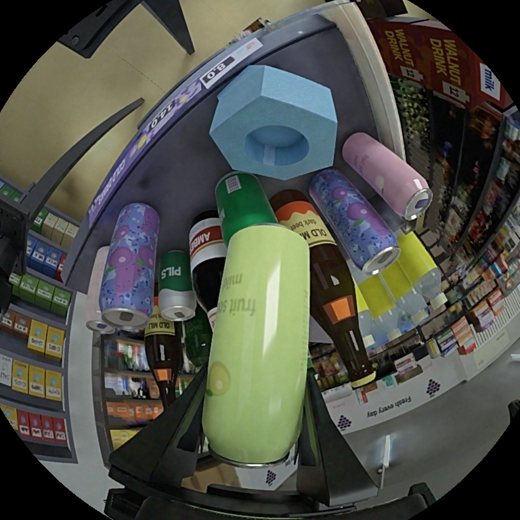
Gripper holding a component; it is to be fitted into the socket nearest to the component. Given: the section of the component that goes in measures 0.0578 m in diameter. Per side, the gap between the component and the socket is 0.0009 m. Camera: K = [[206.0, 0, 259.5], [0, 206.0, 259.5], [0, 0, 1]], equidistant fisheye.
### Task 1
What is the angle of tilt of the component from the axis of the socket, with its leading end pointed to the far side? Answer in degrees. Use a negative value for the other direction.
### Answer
19.3
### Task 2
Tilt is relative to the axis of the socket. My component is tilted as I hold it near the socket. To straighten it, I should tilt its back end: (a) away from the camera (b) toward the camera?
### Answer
a
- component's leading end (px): (269, 240)
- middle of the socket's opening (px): (276, 147)
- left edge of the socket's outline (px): (243, 146)
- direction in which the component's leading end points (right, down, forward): [0.09, -0.88, 0.46]
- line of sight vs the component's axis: 56.8 degrees
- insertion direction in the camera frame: [0.07, -0.99, 0.14]
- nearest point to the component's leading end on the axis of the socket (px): (270, 240)
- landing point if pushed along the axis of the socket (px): (275, 147)
